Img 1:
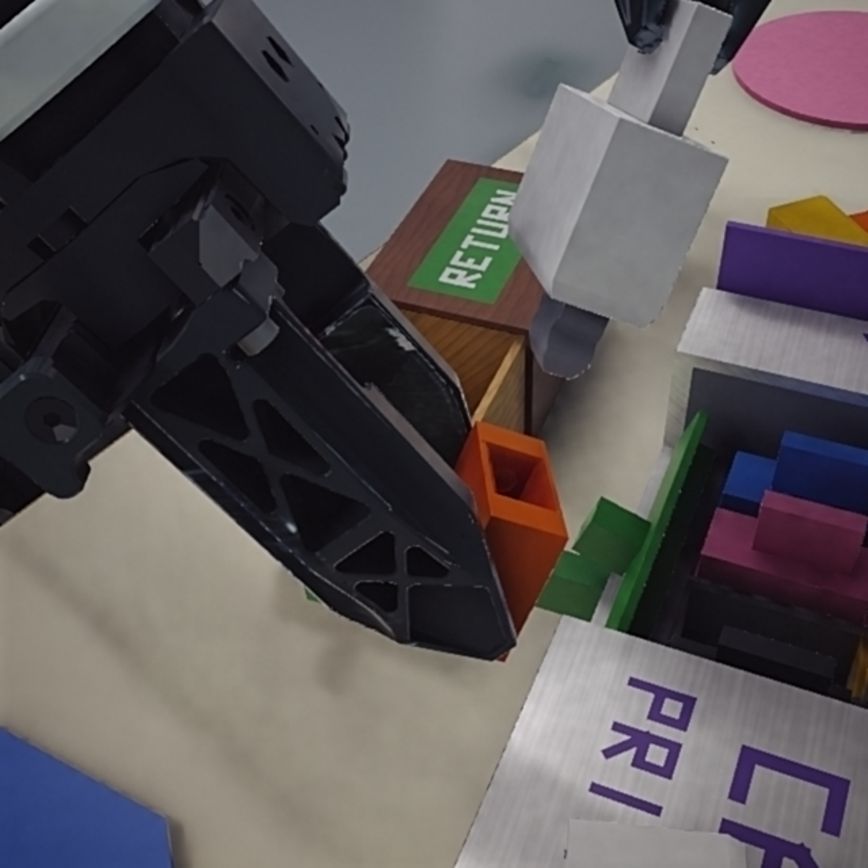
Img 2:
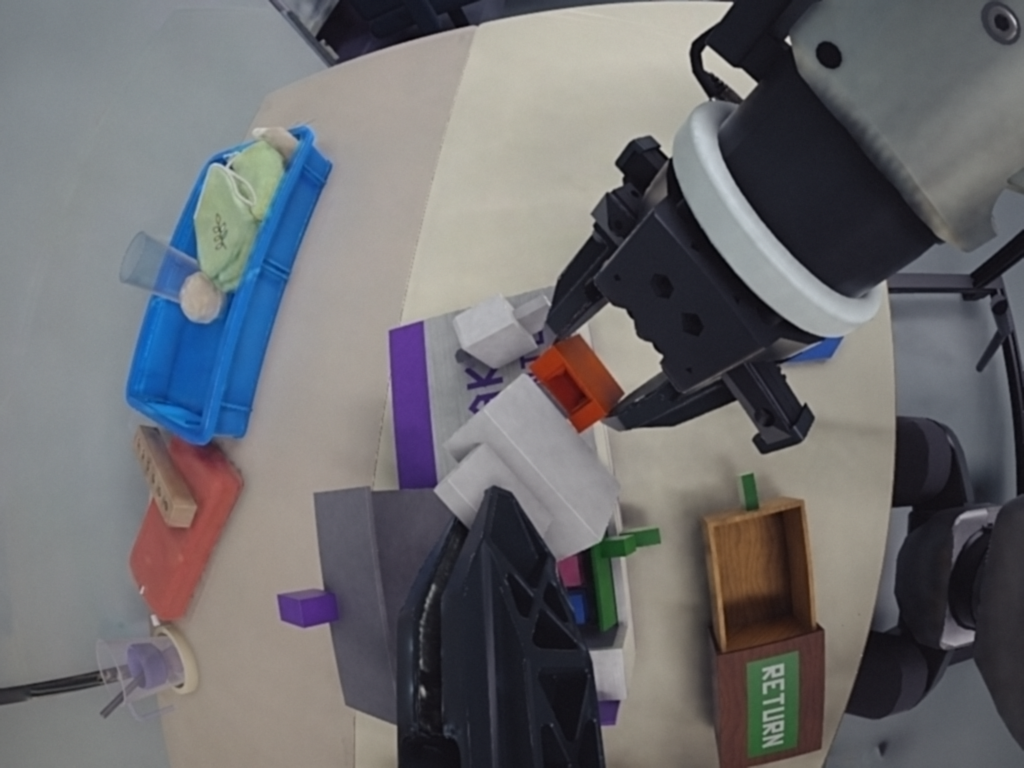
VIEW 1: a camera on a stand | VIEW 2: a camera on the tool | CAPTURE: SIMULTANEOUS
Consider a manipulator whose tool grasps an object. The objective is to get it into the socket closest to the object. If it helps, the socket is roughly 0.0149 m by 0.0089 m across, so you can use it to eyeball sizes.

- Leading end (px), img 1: [550, 364]

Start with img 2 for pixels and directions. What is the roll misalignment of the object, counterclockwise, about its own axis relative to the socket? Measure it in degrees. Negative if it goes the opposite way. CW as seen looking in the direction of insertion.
0
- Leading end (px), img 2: [549, 402]

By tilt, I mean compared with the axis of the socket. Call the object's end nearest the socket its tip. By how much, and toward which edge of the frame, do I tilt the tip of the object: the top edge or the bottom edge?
4° toward the bottom edge

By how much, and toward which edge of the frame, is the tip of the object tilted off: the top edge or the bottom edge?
4° toward the top edge
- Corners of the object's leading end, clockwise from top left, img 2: [530, 393], [544, 382], [569, 411], [555, 422]
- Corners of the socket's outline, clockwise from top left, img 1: [487, 444], [539, 461], [552, 509], [496, 492]
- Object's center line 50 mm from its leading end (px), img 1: [675, 66]
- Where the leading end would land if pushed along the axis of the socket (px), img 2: [573, 384]
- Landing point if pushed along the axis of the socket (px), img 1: [499, 470]
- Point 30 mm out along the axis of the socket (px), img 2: [530, 417]
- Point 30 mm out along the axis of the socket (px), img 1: [592, 327]

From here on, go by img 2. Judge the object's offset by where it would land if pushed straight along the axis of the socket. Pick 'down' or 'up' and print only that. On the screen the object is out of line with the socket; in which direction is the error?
up
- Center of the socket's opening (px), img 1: [519, 476]
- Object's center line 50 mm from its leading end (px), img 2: [479, 487]
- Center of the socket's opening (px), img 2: [566, 389]
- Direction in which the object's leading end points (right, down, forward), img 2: [0.39, -0.36, 0.85]

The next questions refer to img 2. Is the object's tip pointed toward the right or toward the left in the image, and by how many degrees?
Toward the left, 5°

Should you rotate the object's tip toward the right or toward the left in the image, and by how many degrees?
Toward the right, 5°
